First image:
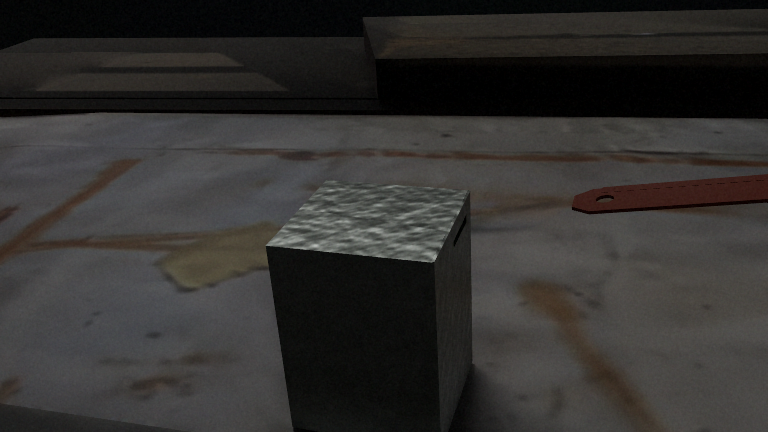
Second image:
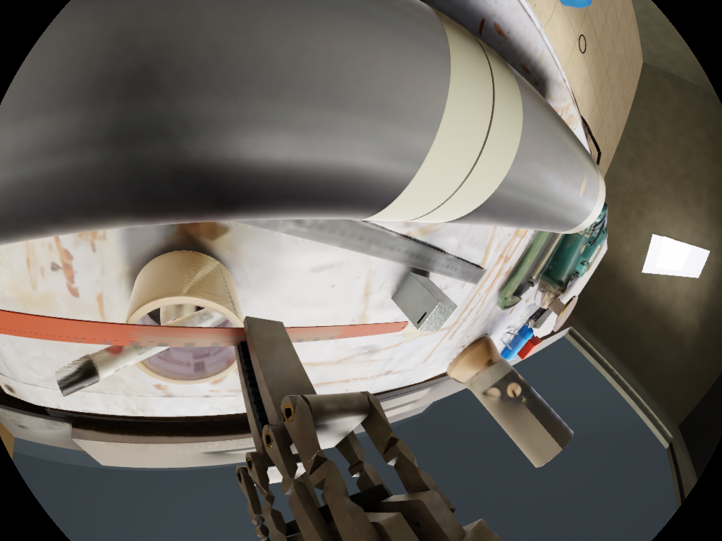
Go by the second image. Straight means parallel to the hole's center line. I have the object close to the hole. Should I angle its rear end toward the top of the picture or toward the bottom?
Top

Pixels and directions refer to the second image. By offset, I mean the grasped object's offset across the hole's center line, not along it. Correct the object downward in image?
No

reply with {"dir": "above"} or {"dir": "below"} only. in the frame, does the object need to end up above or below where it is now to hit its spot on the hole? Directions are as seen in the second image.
{"dir": "above"}

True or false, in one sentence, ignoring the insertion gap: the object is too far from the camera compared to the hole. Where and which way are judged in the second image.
False, it is not too far from the camera.

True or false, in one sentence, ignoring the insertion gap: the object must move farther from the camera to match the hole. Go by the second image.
True, it must move farther from the camera.

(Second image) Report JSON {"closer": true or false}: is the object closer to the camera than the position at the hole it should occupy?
{"closer": true}

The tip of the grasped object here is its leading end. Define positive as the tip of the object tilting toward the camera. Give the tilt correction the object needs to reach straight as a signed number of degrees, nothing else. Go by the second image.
8.7

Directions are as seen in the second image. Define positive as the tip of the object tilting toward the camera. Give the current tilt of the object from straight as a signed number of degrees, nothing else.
-8.7

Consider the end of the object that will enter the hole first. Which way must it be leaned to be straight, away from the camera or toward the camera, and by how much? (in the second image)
Toward the camera, 8.7°
